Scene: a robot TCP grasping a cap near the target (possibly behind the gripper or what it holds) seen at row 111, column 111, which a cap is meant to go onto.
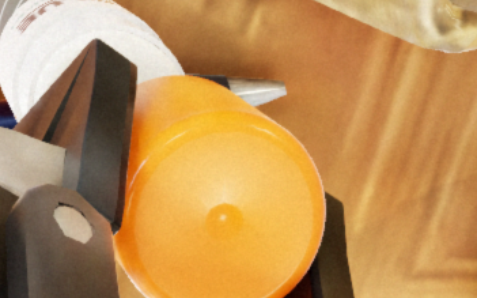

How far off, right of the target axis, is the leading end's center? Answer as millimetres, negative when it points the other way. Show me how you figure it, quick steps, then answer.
Leading end at (174, 171), target at (111, 111)
Gap along the axis ≈ 11.6 mm
Pushed straight on, it lands at (158, 153)
Its miss has a component of 46.7 px right
Scale that way ≈ 6.71 px/mm
Offset = 46.7 / 6.71 = 7.0 mm
Answer: 7.0
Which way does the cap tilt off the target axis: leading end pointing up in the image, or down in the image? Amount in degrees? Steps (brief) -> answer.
Leading end at (174, 171)
20 mm back along its center line: (216, 212)
If it were straight, that would be at (207, 208)
The difference has a component of 4.7 px down in the image
At about 7.69 px/mm, that's 4.7 / 7.69 = 0.6 mm
Its rear end leans asin(0.6 / 20) = 2° that way, so its leading end points up in the image
Answer: up, 2°
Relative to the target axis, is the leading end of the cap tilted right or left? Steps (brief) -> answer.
Leading end at (174, 171)
20 mm back along its center line: (216, 212)
If it were straight, that would be at (207, 208)
The difference has a component of 8.9 px right
At about 7.78 px/mm, that's 8.9 / 7.78 = 1.1 mm
Its rear end leans asin(1.1 / 20) = 3° that way, so its leading end points left
Answer: left
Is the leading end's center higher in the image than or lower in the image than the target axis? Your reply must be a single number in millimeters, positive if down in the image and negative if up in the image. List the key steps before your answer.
Leading end at (174, 171), target at (111, 111)
Gap along the axis ≈ 11.6 mm
Pushed straight on, it lands at (158, 153)
Its miss has a component of 43.5 px down in the image
Scale that way ≈ 6.68 px/mm
Offset = 43.5 / 6.68 = 6.5 mm
Answer: 6.5
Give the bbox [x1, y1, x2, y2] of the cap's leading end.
[78, 74, 267, 265]
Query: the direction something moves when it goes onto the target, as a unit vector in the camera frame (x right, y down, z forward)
[-0.15, -0.24, 0.96]
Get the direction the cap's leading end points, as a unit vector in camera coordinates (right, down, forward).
[-0.21, -0.27, 0.94]
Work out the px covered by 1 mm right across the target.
6.8
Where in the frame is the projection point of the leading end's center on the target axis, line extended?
(125, 127)
